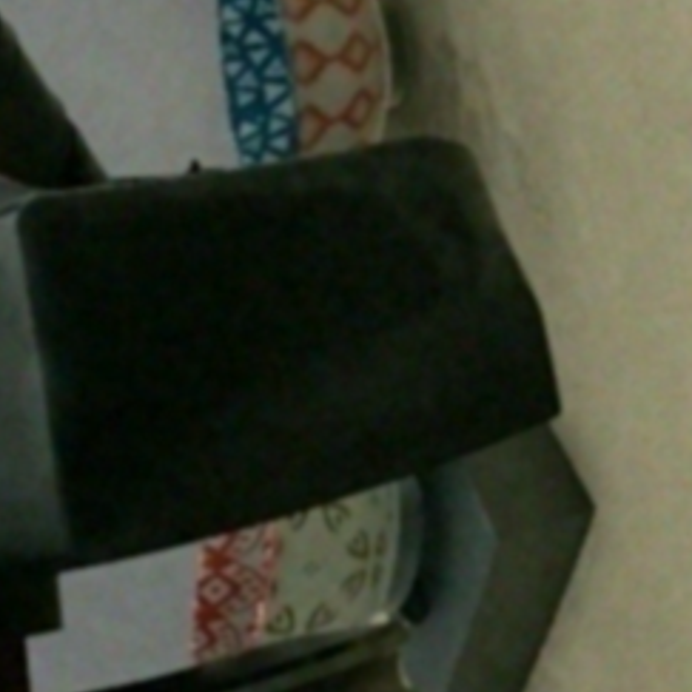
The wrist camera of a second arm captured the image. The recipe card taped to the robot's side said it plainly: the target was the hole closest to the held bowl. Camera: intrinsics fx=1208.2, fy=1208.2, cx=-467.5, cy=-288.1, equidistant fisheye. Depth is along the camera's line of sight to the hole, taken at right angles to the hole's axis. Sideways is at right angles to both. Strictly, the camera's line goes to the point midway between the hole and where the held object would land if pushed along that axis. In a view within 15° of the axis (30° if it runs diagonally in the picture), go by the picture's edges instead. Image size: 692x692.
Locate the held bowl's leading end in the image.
(399, 540)

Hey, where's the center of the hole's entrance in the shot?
(408, 541)

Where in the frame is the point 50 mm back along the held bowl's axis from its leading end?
(256, 546)

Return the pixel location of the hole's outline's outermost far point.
(383, 547)

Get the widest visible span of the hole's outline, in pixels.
170 px

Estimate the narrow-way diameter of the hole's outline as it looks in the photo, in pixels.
54 px

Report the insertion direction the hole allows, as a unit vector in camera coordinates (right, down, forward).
[0.94, -0.18, -0.30]

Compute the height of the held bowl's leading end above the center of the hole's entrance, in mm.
5 mm

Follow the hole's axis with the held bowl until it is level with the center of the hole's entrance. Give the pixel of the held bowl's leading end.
(412, 537)

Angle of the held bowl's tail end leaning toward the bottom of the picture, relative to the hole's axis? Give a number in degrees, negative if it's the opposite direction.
-11

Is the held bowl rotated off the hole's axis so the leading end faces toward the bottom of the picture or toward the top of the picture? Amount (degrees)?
down, 11°

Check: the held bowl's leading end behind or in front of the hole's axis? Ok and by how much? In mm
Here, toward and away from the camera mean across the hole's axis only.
Can't tell exactly from this view: somewhere between 13 mm in front and 0 mm. A closer look or another angle would help.
